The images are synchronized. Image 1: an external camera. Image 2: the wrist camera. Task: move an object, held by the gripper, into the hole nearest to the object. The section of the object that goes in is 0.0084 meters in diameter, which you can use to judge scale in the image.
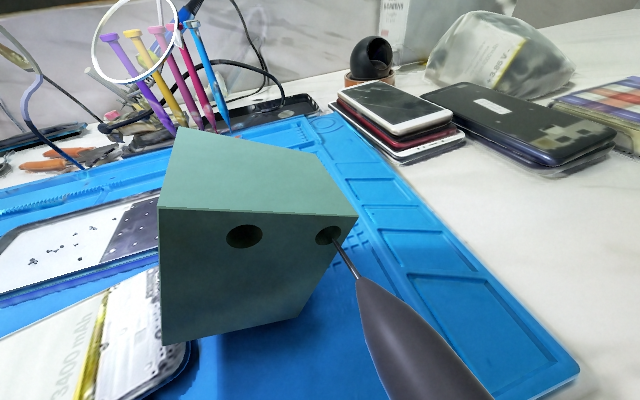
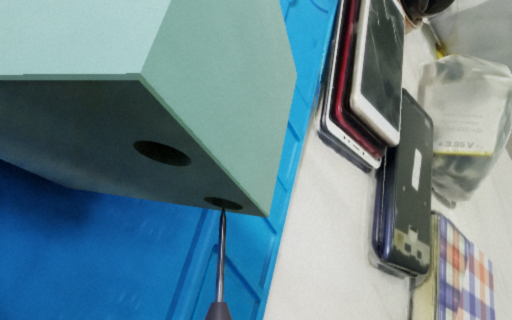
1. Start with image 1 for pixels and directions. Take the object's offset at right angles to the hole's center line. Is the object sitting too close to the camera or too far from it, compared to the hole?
Too far
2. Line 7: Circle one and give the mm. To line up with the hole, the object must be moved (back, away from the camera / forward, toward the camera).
Forward, toward the camera, 1.4 mm
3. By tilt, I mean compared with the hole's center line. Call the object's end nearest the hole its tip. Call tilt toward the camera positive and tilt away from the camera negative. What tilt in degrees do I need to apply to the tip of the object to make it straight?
+19°
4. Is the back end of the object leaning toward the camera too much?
Yes
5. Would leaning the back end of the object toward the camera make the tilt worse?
Yes
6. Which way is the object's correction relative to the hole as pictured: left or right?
Left
